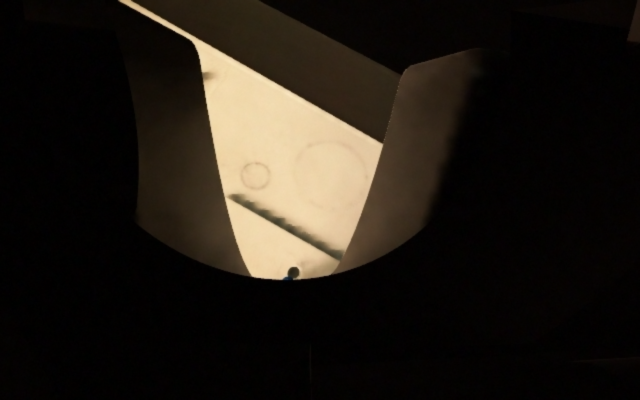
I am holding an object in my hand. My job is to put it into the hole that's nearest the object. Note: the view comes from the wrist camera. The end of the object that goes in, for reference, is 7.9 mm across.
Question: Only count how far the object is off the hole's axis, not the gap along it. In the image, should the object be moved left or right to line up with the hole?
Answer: Right

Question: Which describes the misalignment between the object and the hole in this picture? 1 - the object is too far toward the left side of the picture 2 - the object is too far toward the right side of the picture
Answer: 1

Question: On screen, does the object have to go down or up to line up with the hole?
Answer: Up

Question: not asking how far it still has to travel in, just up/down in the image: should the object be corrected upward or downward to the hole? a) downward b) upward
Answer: b

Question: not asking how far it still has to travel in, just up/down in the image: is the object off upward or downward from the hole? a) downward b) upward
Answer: a
